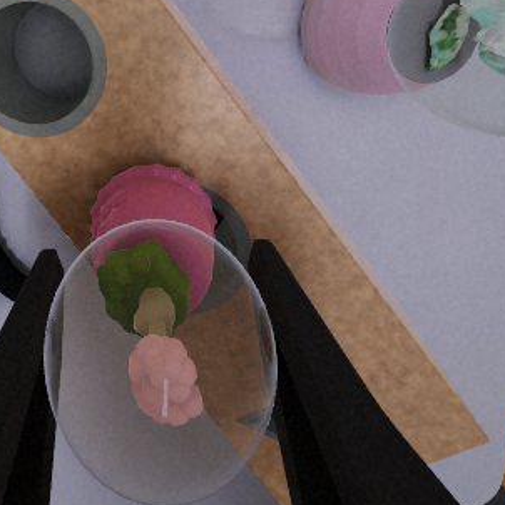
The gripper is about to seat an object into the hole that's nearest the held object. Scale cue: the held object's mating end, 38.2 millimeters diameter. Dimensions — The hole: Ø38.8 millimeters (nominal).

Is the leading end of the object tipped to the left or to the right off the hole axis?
left
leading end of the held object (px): (152, 219)
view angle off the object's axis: 32 degrees
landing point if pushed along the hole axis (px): (153, 212)
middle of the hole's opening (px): (174, 249)
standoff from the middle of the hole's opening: 0.41 cm
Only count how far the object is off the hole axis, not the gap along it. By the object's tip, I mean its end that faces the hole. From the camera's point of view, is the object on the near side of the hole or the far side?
The near side.
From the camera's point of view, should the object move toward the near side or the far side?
Toward the far side.
